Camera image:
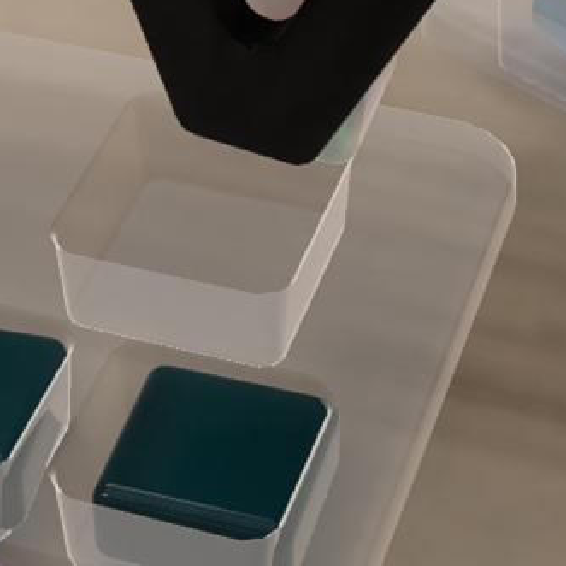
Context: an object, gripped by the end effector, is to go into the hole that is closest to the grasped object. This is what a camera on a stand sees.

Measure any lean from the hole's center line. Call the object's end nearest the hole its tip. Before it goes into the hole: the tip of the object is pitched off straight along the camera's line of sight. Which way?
Toward the lens

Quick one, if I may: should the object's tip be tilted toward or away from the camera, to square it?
Away

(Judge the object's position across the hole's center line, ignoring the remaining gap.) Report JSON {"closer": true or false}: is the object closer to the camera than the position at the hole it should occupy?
{"closer": true}

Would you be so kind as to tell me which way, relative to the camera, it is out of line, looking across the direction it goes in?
Toward the camera

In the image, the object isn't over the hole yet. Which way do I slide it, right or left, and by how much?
Left, 8.8 mm

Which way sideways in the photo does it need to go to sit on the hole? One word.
left

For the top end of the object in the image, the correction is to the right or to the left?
left

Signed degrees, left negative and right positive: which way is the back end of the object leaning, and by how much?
+7°

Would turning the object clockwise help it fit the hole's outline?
Yes.

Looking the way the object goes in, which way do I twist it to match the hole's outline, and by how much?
Clockwise, 2°

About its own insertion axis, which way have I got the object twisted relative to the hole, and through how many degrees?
Counterclockwise, through 2 degrees.
